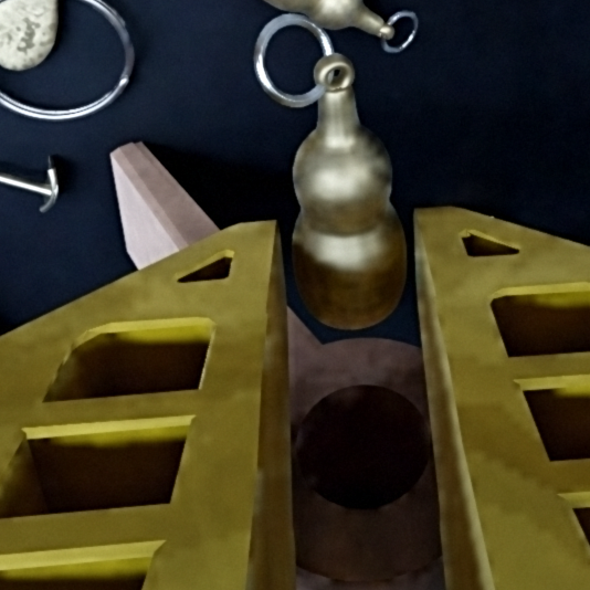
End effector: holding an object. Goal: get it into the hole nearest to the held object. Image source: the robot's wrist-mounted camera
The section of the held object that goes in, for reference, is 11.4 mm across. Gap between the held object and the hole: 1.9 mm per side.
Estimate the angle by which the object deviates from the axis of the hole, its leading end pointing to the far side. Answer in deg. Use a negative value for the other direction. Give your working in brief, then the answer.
If it were straight, the object would be seen about 47° from end-on
It's seen about 48° from end-on
Its rear end leans 48 - 47 = 1° to the far side, so its leading end points to the near side
Final answer: -1
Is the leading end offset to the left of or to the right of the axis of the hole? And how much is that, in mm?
Right, 0.1 mm
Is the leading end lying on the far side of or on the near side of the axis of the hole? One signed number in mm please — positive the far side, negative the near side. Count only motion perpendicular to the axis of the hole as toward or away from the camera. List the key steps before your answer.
Leading end at x=352, y=295, hole at x=362, y=442
Gap along the axis ≈ 23.1 mm
Pushed straight in, it lands at x=365, y=463
Its miss has a component of 21.5 px to the near side
Scale that way ≈ 8.31 px/mm
Offset = 21.5 / 8.31 = 2.6 mm
Final answer: -2.6
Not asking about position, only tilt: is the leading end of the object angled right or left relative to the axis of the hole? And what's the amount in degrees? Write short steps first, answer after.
Leading end at x=352, y=295
30 mm back along its center line: x=330, y=28
If it were straight, that would be at x=333, y=30
The difference has a component of 3.2 px left
At about 11.03 px/mm, that's 3.2 / 11.03 = 0.3 mm
Its rear end leans asin(0.3 / 30) = 1° that way, so its leading end points right
Final answer: Right, 1 deg
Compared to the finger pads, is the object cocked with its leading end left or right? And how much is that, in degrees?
Right, 1 deg
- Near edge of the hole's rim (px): x=367, y=508
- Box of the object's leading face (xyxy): [301, 259, 404, 336]
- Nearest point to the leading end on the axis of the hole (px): x=350, y=277
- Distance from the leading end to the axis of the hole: 2.6 mm
